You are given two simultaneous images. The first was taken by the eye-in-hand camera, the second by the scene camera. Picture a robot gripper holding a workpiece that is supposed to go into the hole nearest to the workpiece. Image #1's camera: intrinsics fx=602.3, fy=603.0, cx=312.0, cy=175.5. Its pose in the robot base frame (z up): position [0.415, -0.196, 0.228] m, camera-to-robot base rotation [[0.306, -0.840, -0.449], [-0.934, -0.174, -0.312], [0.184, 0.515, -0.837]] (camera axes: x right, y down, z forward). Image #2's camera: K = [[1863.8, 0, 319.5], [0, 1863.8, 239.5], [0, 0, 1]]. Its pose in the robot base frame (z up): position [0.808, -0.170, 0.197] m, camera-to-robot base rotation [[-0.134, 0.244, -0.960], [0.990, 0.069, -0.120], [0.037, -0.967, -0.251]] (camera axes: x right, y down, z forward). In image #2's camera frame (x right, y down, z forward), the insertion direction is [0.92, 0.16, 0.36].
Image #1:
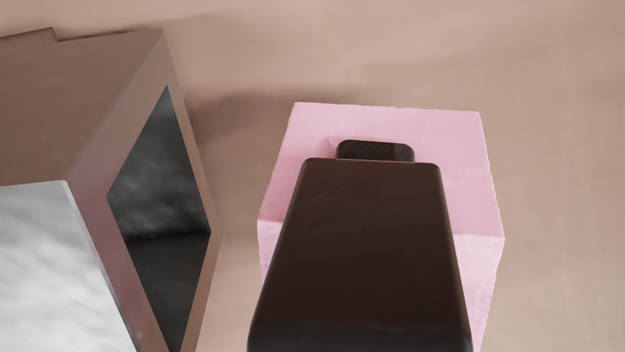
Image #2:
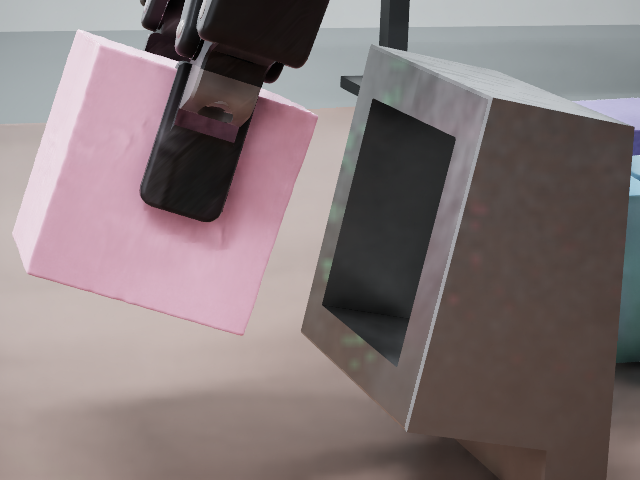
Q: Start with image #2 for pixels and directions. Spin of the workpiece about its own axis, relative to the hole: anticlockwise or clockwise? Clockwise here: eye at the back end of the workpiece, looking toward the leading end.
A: anticlockwise
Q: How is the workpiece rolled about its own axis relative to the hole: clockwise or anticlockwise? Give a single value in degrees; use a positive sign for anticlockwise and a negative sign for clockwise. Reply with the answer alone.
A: 2
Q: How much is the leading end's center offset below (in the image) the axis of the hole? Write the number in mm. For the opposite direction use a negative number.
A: 1.1
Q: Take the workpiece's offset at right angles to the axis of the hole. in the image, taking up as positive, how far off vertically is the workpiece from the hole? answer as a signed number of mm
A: -1.1 mm
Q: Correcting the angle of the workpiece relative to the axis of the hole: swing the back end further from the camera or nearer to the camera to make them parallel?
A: nearer
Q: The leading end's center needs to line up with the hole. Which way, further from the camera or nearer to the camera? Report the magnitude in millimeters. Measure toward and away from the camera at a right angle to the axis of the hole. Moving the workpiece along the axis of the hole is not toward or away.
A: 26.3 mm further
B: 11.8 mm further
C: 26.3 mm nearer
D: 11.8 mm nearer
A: D
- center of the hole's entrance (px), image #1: x=170, y=218
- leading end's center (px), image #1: x=280, y=230
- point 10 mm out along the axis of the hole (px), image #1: x=202, y=215
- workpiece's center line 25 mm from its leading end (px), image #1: x=359, y=235
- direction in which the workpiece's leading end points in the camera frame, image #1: [-0.99, -0.05, 0.11]
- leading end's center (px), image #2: x=262, y=209
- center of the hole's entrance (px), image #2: x=384, y=226
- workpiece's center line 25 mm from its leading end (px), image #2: x=177, y=183
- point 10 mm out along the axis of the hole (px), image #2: x=351, y=221
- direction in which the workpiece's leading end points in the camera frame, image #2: [0.92, 0.28, 0.27]
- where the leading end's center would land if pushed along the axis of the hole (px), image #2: x=367, y=228
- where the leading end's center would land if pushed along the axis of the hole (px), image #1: x=182, y=240
